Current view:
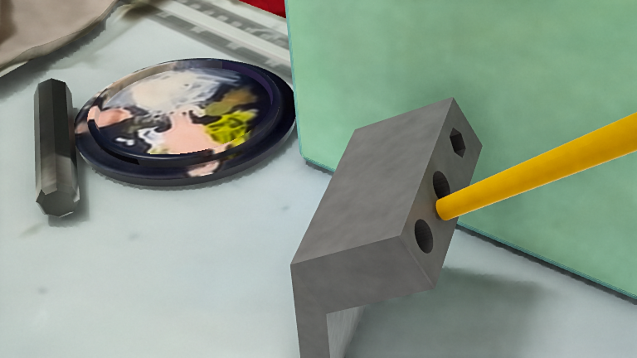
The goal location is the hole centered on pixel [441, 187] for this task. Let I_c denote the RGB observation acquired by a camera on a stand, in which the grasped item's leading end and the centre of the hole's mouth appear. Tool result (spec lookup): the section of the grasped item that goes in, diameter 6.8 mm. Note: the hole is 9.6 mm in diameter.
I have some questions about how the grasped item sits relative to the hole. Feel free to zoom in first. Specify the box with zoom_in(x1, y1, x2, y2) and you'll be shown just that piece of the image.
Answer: zoom_in(380, 150, 510, 280)
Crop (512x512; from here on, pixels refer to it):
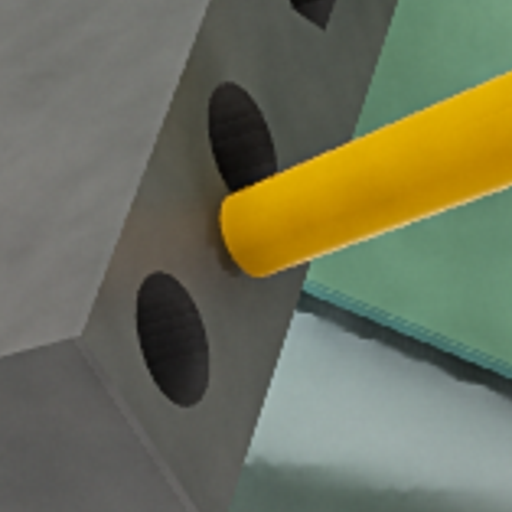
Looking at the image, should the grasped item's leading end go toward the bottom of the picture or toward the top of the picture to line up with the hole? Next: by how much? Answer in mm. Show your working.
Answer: Leading end at (246, 236), hole at (242, 146)
Gap along the axis ≈ 1.4 mm
Pushed straight in, it lands at (230, 240)
Its miss has a component of 87.3 px toward the bottom of the picture
Scale that way ≈ 14.03 px/mm
Offset = 87.3 / 14.03 = 6.2 mm
=> Up, 6.2 mm
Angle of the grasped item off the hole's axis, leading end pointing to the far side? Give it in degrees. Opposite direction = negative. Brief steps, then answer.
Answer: Leading end at (246, 236)
10 mm back along its center line: (362, 189)
If it were straight, that would be at (370, 201)
The difference has a component of 3.3 px to the near side
At about 6.33 px/mm, that's 3.3 / 6.33 = 0.5 mm
Its tail end leans asin(0.5 / 10) = 3° that way, so its leading end points to the far side
=> 3
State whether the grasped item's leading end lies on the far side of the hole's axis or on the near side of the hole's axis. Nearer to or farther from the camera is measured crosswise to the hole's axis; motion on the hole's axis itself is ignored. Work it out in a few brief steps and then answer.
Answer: Leading end at (246, 236), hole at (242, 146)
Gap along the axis ≈ 1.4 mm
Pushed straight in, it lands at (230, 240)
Its miss has a component of 38.0 px to the near side
Scale that way ≈ 6.47 px/mm
Offset = 38.0 / 6.47 = 5.9 mm
=> Near side
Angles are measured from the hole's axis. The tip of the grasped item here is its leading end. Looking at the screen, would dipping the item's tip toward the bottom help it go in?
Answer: No
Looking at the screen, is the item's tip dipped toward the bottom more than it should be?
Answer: Yes
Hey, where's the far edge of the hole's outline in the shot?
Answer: (272, 138)
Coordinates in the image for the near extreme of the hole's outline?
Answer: (212, 154)
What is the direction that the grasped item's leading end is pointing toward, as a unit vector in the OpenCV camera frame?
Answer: [-0.74, 0.34, 0.58]
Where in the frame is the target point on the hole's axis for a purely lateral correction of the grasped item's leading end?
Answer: (259, 141)
